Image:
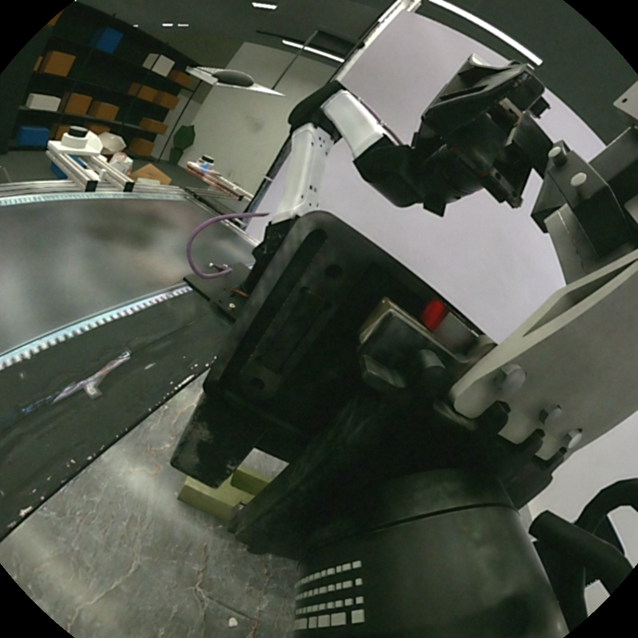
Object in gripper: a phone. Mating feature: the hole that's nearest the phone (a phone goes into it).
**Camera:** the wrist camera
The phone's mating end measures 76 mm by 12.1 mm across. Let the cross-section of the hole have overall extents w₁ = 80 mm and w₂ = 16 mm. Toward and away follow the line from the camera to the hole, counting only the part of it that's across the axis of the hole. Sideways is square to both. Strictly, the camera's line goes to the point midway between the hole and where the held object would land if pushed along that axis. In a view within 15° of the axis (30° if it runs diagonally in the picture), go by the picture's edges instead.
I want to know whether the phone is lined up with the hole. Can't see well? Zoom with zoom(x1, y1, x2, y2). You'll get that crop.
zoom(160, 370, 380, 590)
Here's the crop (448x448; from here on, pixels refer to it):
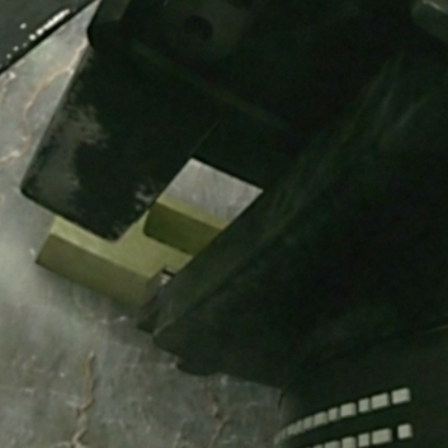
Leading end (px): [239, 167]
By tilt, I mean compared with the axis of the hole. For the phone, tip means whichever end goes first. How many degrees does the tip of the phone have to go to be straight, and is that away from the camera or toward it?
7°, toward the camera
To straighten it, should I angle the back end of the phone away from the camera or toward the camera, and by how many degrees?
Away from the camera, 7 degrees
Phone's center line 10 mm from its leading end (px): [251, 158]
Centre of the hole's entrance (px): [244, 256]
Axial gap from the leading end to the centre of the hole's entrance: 21.0 mm
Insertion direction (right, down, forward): [-0.53, 0.75, 0.39]
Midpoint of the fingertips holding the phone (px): [343, 62]
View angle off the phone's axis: 33°
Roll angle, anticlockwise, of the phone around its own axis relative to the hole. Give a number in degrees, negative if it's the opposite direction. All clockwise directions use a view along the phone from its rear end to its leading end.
0
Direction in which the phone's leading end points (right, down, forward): [-0.52, 0.68, 0.51]
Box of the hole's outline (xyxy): [140, 199, 334, 303]
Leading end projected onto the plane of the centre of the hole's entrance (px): [216, 190]
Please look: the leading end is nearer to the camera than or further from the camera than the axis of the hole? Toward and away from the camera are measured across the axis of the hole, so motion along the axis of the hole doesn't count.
Further
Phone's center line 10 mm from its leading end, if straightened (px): [251, 155]
